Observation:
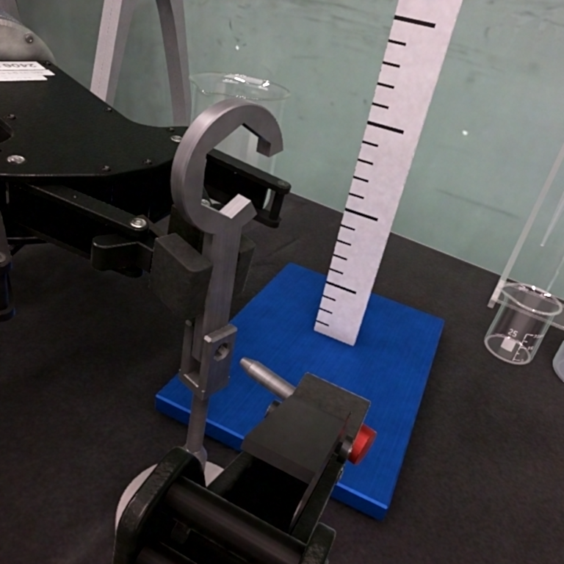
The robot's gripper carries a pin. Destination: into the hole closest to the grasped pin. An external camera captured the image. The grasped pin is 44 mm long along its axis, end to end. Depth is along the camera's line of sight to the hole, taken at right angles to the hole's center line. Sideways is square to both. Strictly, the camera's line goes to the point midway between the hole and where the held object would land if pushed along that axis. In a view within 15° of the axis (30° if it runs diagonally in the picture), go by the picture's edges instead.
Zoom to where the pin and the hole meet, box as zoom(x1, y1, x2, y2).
zoom(170, 280, 300, 410)
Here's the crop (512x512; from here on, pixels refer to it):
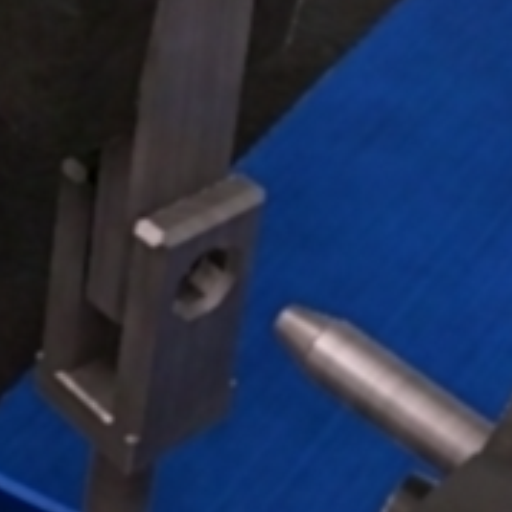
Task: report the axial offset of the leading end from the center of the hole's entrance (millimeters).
11 mm
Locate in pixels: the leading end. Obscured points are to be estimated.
(283, 318)
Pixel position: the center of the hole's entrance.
(207, 280)
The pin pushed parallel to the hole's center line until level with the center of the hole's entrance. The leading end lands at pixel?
(187, 238)
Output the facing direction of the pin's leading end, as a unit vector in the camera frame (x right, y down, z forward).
[-0.78, -0.46, 0.43]
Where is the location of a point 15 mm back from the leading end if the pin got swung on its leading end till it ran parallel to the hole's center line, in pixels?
(424, 436)
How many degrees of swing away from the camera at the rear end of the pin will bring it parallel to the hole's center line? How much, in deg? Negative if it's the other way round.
-4
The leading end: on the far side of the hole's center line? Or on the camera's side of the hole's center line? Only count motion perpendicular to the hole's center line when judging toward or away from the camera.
Camera's side
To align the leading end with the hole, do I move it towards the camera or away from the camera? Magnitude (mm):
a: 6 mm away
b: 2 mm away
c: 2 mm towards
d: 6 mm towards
a
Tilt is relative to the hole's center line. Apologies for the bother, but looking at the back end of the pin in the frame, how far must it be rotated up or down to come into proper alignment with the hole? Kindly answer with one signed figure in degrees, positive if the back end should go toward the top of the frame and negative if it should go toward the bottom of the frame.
-4°
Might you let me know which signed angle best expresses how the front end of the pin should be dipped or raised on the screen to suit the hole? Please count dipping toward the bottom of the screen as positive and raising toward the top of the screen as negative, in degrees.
-4°
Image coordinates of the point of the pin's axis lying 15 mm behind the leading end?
(436, 427)
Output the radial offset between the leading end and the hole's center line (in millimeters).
7 mm
